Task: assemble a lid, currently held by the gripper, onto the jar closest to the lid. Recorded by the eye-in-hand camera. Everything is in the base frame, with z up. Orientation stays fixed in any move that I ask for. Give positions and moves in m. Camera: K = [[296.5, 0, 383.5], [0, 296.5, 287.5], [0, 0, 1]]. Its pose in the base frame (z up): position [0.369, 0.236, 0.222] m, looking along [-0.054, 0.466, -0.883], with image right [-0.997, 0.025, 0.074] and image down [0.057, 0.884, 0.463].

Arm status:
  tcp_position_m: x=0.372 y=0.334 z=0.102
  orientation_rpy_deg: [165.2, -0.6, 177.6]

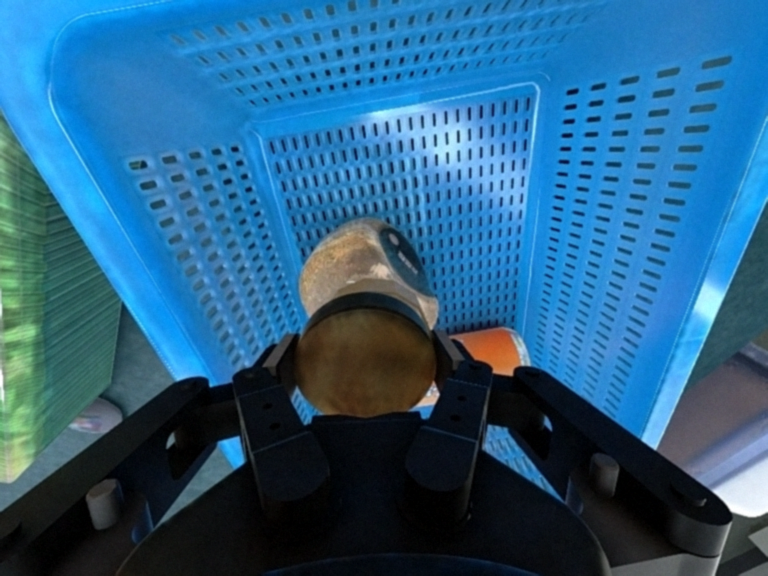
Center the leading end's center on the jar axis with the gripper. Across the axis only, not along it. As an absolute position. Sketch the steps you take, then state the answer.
Now at x=0.372 y=0.334 z=0.102
Move by x=-0.005 y=-0.001 z=0.000
x: 0.372 - 0.005 = 0.367
y: 0.334 - 0.001 = 0.333
z: 0.102 + 0.000 = 0.102
Final answer: x=0.367 y=0.333 z=0.102
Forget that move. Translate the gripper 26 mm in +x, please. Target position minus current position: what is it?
x=0.026 y=0.000 z=0.000
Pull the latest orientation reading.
[165.2, -0.6, 177.6]
